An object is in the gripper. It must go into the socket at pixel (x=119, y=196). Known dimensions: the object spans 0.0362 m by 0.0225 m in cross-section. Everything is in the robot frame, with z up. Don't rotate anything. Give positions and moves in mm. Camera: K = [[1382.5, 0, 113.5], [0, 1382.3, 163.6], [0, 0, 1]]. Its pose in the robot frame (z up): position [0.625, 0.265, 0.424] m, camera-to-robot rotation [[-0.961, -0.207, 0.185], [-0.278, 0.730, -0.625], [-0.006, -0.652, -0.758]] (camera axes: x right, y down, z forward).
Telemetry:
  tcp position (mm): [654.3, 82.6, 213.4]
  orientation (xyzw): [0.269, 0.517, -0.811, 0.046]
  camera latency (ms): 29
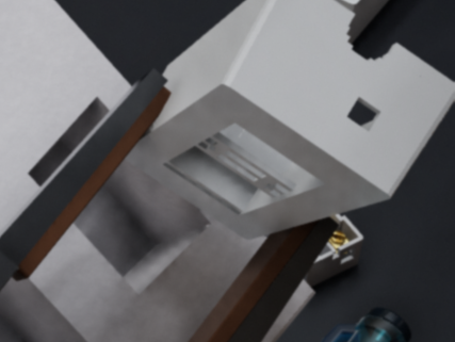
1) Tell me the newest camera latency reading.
29 ms
